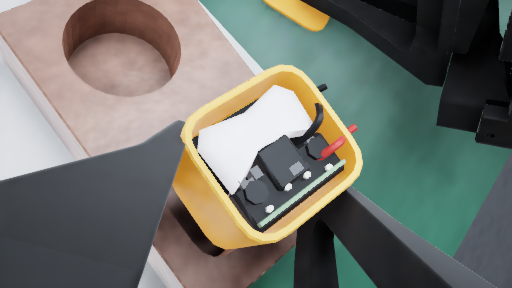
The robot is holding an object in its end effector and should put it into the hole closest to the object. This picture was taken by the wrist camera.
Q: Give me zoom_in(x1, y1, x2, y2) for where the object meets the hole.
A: zoom_in(70, 8, 350, 288)
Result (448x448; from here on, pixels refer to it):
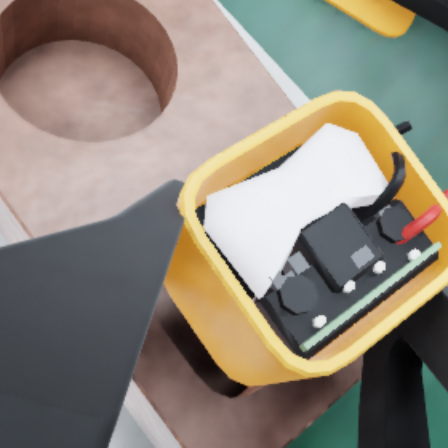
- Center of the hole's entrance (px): (249,275)
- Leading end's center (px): (265,278)
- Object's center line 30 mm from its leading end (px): (323,230)
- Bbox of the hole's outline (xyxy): [130, 168, 358, 398]
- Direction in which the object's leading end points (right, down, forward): [-0.31, 0.30, 0.91]
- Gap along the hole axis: 9.6 mm
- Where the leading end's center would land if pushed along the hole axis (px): (250,291)

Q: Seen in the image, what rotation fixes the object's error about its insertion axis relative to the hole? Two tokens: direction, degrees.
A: anticlockwise 2

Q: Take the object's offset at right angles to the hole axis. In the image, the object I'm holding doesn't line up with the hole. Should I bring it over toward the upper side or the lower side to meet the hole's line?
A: upper

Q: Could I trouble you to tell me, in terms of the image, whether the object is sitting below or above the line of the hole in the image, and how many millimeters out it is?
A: Below, 3.0 mm

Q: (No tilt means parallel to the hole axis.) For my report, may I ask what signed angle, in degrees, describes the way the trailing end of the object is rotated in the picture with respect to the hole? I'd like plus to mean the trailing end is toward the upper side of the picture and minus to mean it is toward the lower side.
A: -2°

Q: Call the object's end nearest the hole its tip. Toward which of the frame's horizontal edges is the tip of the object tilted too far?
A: Toward the top edge

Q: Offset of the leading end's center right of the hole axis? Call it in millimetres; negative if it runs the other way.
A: 0.3

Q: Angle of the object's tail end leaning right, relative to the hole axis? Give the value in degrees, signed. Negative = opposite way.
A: -1
